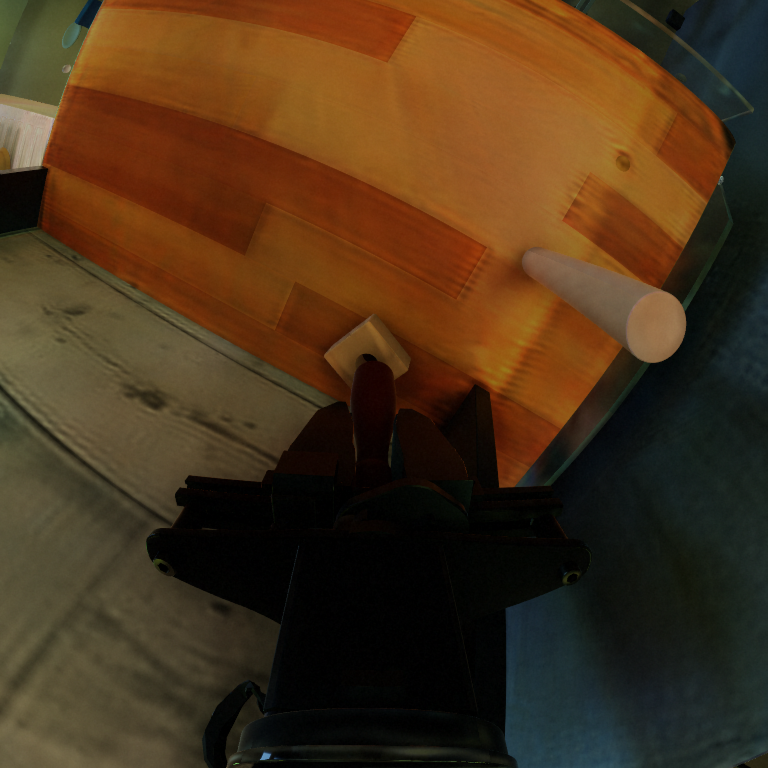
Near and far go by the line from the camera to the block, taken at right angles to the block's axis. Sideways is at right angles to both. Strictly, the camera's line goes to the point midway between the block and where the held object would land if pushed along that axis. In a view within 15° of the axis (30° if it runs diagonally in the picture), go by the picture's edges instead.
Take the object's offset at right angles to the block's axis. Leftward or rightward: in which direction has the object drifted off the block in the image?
Rightward
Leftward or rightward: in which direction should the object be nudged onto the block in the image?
Leftward
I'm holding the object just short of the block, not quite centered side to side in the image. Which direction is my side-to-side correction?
Leftward.
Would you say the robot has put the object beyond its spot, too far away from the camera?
No
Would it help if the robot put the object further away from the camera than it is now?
Yes
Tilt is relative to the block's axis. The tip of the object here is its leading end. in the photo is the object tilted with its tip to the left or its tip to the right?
left
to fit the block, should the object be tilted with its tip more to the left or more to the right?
right
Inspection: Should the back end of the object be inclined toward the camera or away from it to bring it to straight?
The back end should be inclined 7° toward the camera.
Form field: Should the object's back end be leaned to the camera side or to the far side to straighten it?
The back end should be leaned 7° to the camera side.
